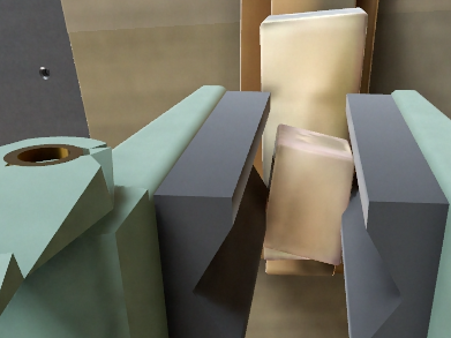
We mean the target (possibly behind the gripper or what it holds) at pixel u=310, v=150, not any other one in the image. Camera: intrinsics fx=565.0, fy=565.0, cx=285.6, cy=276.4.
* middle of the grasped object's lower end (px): (308, 183)
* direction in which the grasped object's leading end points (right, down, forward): [0.05, -0.47, 0.88]
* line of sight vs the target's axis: 16 degrees
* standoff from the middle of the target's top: 2.8 mm
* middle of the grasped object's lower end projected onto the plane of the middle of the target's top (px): (308, 178)
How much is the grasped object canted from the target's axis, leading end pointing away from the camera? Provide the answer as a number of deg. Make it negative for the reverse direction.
0
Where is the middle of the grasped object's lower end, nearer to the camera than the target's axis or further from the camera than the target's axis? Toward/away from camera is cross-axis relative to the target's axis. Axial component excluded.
further
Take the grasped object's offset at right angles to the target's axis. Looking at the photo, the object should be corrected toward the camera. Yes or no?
Yes
